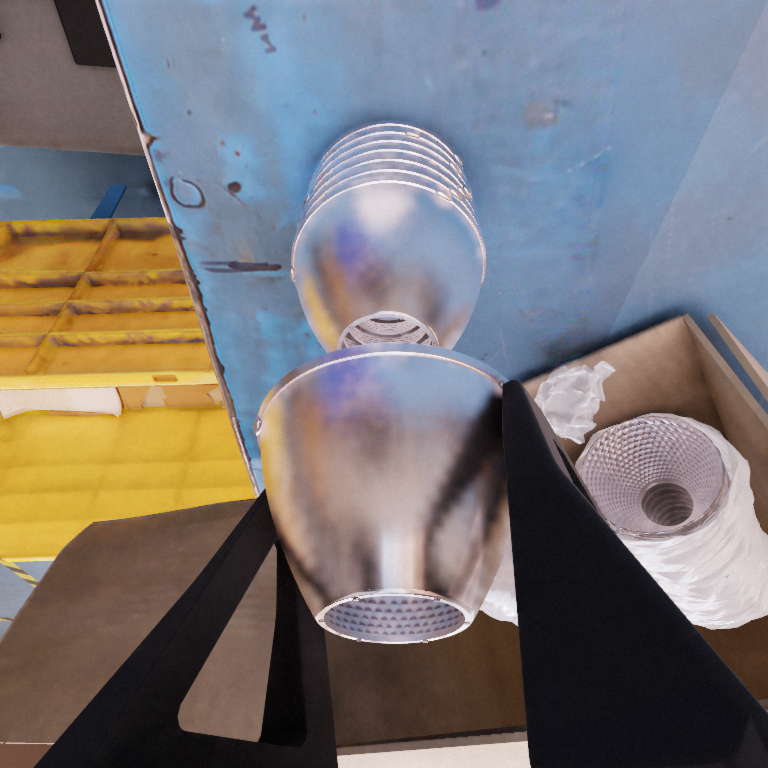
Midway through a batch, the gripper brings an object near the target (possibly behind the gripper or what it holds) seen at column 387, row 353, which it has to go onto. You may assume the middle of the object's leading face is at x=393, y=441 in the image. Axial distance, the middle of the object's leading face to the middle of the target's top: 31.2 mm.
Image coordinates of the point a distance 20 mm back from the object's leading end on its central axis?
x=393, y=509
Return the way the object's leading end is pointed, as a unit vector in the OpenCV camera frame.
[0.01, -0.73, 0.68]
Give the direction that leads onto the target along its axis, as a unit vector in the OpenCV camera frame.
[0.02, -0.73, 0.69]
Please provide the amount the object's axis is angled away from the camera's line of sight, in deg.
54
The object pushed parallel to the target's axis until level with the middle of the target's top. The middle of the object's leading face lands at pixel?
x=393, y=360
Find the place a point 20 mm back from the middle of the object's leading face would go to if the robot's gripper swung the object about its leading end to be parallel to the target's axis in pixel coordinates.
x=393, y=509
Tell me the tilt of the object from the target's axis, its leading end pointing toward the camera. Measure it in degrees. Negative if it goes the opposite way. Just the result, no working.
0
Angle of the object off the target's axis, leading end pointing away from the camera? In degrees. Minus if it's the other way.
0
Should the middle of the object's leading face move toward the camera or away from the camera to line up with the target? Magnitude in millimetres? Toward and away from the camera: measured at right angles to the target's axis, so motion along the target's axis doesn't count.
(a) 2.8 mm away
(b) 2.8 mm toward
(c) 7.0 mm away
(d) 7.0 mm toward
b
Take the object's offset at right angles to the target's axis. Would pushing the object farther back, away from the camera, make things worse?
Yes
